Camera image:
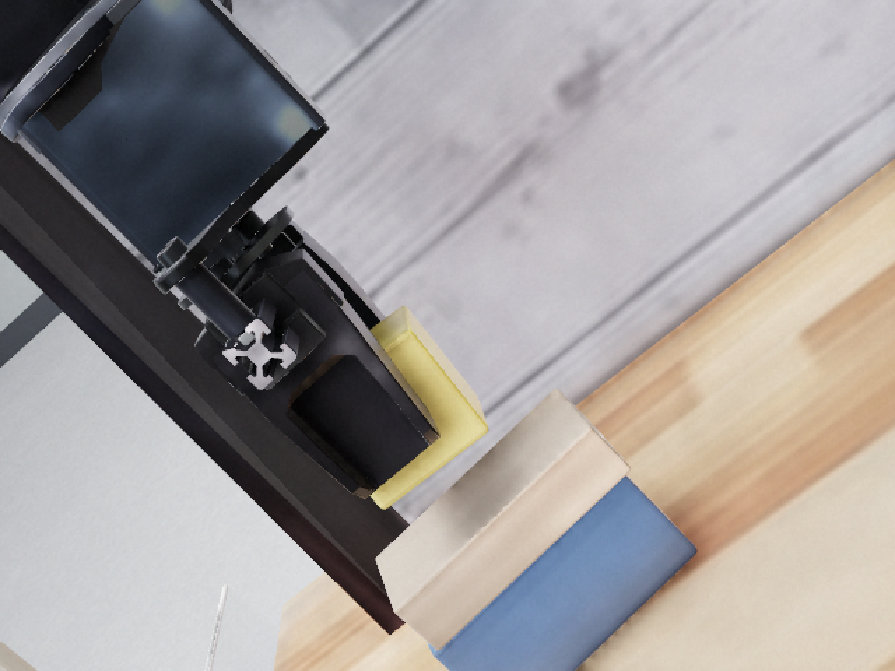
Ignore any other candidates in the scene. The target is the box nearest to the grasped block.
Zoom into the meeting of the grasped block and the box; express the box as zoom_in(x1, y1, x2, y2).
zoom_in(250, 211, 710, 671)
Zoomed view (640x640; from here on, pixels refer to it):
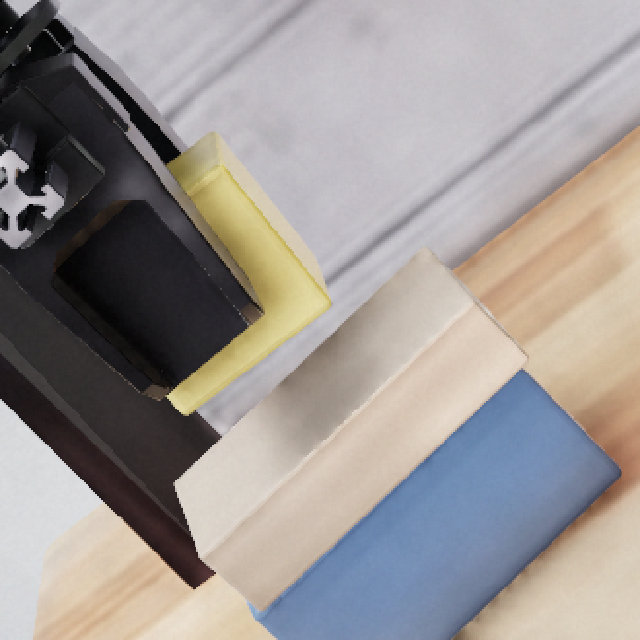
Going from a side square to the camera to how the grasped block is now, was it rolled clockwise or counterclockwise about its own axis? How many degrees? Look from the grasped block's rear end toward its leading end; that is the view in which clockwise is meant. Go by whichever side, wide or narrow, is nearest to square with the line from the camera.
Clockwise, 8°
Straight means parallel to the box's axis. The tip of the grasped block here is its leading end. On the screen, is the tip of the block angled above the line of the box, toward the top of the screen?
No
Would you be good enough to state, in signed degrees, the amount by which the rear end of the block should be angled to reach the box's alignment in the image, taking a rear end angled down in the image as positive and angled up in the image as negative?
+7°
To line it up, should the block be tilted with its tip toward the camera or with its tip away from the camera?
Tilt it 6° with its tip away from the camera.
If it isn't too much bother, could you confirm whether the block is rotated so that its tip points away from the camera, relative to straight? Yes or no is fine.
No
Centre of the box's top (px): (315, 395)
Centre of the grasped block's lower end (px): (254, 337)
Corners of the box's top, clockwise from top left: (171, 483), (424, 242), (473, 298), (198, 559)
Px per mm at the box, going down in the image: 6.1
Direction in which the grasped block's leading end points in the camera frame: [0.60, 0.77, 0.22]
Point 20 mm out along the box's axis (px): (233, 315)
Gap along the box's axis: 14.8 mm
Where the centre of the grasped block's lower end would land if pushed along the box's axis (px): (314, 395)
